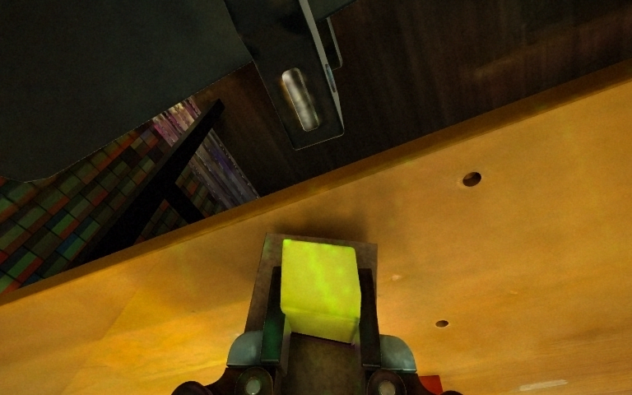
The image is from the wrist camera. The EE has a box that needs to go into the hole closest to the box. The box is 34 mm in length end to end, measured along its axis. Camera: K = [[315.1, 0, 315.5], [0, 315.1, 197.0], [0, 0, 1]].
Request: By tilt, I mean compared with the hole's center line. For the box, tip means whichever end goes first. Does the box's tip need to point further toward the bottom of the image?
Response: No
